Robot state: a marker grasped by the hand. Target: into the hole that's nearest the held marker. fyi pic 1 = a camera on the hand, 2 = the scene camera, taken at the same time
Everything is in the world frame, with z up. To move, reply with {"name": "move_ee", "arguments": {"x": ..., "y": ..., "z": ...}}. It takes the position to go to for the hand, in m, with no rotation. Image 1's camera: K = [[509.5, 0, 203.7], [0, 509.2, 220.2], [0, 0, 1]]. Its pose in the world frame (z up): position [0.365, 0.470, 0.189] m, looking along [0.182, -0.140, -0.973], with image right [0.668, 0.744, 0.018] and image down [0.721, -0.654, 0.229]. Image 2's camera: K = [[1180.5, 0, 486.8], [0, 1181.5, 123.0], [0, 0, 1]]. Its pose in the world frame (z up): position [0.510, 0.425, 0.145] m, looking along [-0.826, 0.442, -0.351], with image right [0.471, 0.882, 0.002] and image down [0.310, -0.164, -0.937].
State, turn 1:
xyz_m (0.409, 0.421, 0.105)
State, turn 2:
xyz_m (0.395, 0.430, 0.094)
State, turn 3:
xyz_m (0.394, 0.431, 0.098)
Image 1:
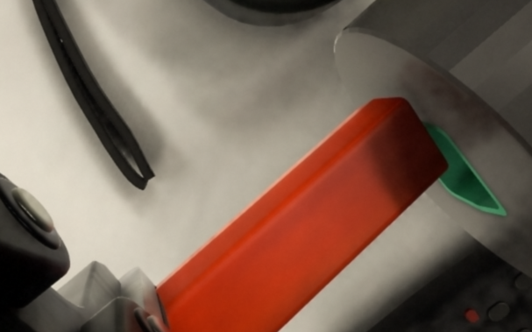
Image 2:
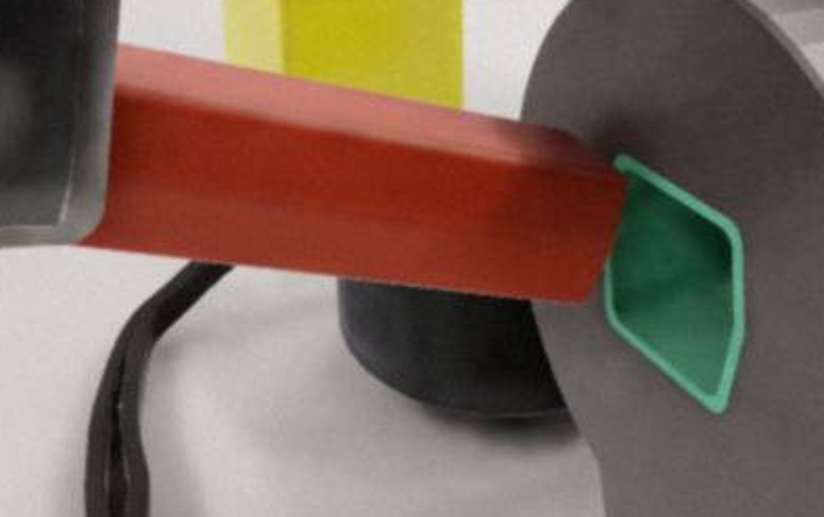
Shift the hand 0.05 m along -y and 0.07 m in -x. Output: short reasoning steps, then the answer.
Now at (0.394, 0.431, 0.098)
Move by (-0.070, -0.050, 0.000)
x: 0.394 - 0.070 = 0.324
y: 0.431 - 0.050 = 0.381
z: 0.098 + 0.000 = 0.098
Final answer: {"name": "move_ee", "arguments": {"x": 0.324, "y": 0.381, "z": 0.098}}
